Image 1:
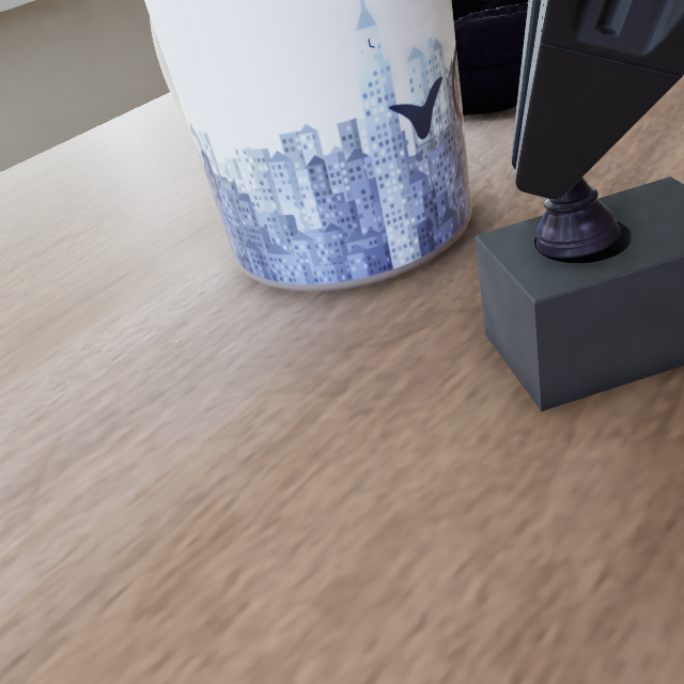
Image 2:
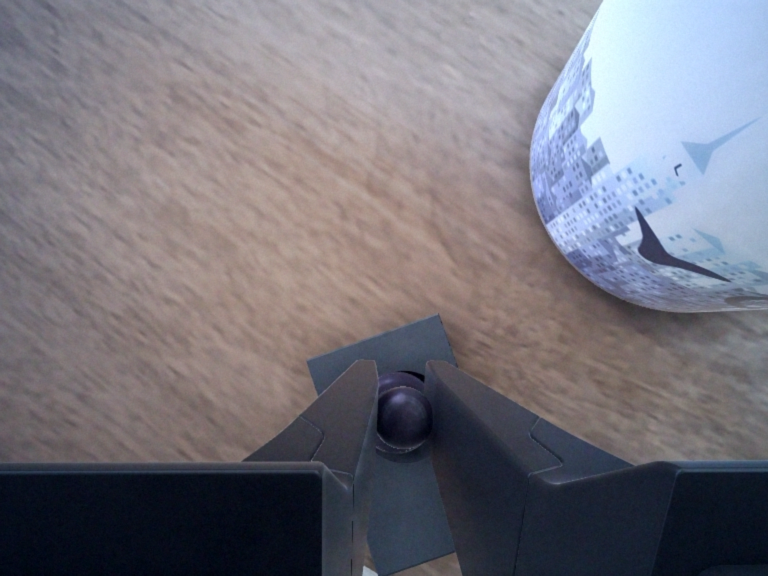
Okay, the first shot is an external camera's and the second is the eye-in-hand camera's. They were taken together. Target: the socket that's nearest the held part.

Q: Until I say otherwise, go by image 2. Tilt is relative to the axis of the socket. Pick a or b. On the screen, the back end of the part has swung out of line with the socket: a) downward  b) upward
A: b

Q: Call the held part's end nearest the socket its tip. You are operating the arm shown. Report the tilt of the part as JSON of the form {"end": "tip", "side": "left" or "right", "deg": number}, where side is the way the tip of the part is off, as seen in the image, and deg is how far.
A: {"end": "tip", "side": "left", "deg": 4}

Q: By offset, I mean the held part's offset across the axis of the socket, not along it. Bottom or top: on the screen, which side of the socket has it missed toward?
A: top

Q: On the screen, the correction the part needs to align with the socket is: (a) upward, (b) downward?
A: (b) downward

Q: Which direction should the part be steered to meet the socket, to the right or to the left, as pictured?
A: It should be steered to the right.

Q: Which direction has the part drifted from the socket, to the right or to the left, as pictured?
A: It has drifted to the left.
